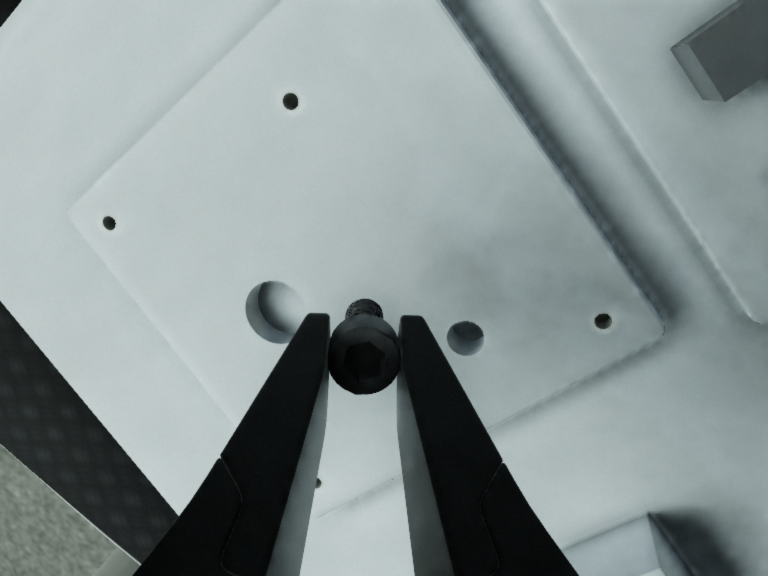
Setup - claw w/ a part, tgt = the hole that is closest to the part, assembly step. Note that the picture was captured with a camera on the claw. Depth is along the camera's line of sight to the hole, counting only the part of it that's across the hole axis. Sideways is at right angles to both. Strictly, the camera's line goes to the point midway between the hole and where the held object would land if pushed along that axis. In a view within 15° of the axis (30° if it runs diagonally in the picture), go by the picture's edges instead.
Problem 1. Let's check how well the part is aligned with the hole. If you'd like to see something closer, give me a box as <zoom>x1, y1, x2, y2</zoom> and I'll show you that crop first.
<zoom>280, 140, 620, 480</zoom>
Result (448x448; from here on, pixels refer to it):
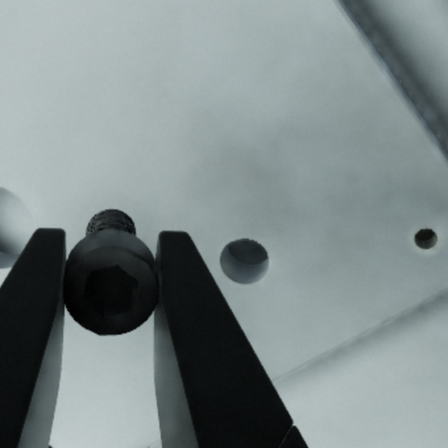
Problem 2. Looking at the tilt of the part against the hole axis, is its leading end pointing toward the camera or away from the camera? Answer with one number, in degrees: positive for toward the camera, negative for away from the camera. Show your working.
If it were straight, the part would be seen about 26° from end-on
It's seen about 16° from end-on
Its rear end leans 26 - 16 = 10° toward the camera, so its leading end points away from the camera
Answer: -10
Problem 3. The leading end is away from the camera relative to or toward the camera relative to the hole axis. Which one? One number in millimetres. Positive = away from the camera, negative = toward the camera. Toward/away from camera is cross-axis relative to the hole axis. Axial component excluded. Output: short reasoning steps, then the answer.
Leading end at [111, 232], hole at [244, 261]
Gap along the axis ≈ 17.1 mm
Pushed straight in, it lands at [135, 200]
Its miss has a component of 4.6 px toward the camera
Scale that way ≈ 4.99 px/mm
Offset = 4.6 / 4.99 = 0.9 mm
Answer: -0.9
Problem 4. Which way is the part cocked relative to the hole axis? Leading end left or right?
Left
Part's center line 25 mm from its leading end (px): [110, 284]
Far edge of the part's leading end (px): [101, 254]
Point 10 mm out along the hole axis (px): [238, 283]
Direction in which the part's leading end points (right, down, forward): [-0.03, -0.24, 0.97]
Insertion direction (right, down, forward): [0.24, -0.30, 0.92]
